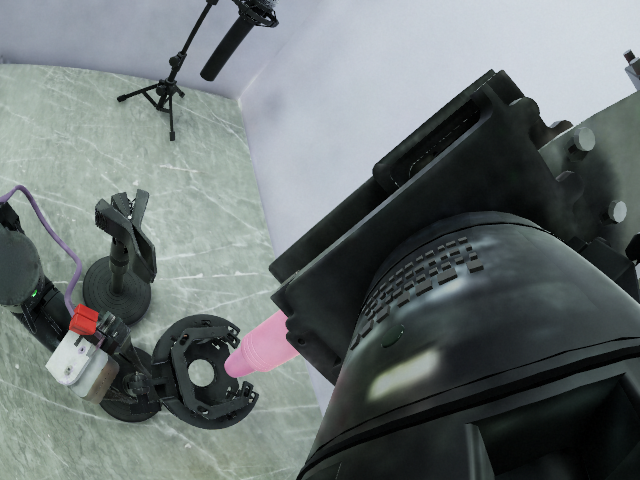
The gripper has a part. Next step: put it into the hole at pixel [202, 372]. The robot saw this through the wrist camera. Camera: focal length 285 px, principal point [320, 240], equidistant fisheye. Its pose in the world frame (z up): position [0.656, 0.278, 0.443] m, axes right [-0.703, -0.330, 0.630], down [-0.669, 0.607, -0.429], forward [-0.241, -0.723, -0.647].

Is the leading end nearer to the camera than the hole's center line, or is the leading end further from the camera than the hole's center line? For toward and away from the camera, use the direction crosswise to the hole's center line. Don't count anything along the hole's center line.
Further
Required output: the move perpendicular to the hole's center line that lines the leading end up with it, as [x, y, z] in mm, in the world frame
[6.6, 5.9, 0.0]
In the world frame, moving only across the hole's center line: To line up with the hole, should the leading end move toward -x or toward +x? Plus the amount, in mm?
+x, 6.6 mm
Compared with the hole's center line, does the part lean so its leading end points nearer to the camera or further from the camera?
Nearer
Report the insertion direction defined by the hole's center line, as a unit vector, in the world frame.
[0.00, 0.00, -1.00]
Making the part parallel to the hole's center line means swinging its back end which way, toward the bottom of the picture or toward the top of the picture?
Down
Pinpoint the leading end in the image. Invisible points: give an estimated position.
[232, 368]
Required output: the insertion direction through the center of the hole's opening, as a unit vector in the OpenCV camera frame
[-0.63, 0.43, 0.65]
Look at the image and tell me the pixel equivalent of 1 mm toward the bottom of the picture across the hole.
1.0
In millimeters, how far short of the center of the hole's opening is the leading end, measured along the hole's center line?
Hard to tell from this far: about 36 to 66 mm. A closer look would settle it.
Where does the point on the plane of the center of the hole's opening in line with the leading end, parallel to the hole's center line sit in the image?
[210, 371]
